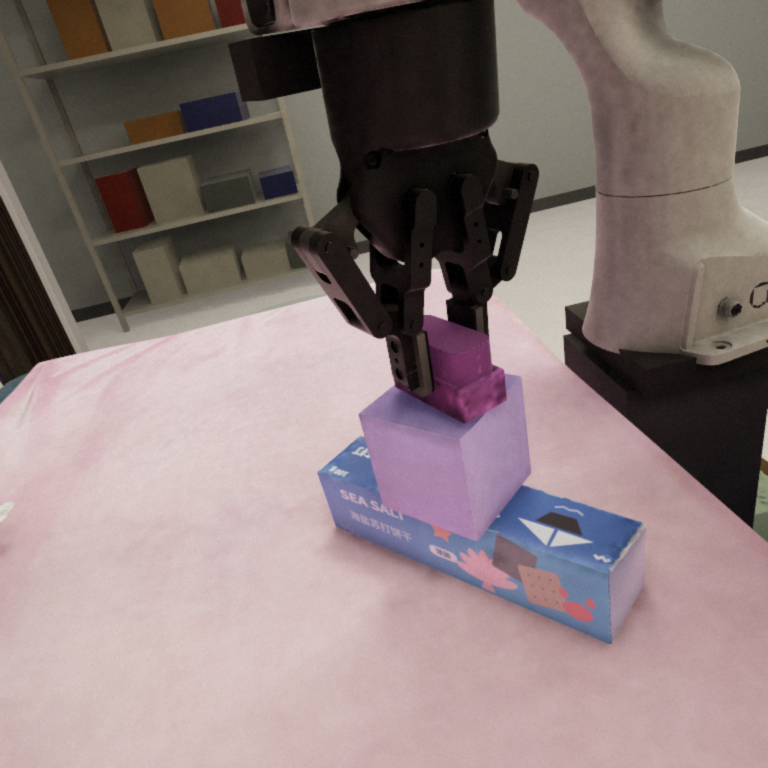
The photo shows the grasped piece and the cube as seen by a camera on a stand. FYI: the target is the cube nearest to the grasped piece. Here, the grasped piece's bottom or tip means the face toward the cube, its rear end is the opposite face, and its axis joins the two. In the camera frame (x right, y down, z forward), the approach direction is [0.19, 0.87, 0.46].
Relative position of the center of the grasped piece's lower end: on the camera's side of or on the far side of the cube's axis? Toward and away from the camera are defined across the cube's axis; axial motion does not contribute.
Camera's side
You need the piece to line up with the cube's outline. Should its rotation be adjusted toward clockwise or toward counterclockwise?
It should be adjusted toward counterclockwise.
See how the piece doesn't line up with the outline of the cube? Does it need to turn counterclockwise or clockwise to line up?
counterclockwise
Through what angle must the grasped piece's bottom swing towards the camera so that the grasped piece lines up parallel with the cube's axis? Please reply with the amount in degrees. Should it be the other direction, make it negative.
1
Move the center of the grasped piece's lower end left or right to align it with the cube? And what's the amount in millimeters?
4.4 mm left
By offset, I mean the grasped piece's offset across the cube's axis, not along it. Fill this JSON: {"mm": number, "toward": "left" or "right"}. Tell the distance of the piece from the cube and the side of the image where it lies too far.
{"mm": 4.4, "toward": "right"}
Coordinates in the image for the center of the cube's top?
(440, 394)
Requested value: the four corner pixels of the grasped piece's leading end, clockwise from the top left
(394, 386), (434, 365), (508, 399), (465, 424)
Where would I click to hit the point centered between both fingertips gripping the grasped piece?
(442, 365)
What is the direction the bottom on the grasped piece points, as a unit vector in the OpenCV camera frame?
[0.18, 0.86, 0.48]
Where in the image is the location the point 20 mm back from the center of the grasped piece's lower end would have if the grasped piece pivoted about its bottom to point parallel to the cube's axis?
(443, 361)
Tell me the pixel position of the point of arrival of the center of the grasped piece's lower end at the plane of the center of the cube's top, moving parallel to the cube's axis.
(449, 396)
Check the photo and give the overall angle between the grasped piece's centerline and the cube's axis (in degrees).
2
